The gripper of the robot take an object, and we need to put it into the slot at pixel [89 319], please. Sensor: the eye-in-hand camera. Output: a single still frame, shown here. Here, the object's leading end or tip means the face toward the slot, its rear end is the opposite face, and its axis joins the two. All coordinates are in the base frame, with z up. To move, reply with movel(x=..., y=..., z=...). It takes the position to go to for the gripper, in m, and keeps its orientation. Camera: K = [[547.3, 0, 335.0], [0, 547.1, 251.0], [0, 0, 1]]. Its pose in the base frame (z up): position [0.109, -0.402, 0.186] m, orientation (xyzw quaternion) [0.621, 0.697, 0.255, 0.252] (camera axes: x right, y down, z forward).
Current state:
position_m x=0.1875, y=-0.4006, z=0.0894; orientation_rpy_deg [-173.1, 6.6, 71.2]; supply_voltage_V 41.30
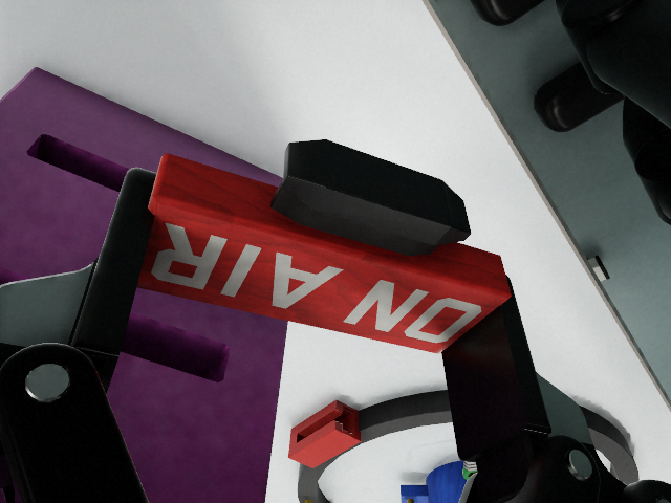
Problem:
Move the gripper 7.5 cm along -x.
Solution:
movel(x=0.1125, y=-0.4006, z=0.0894)
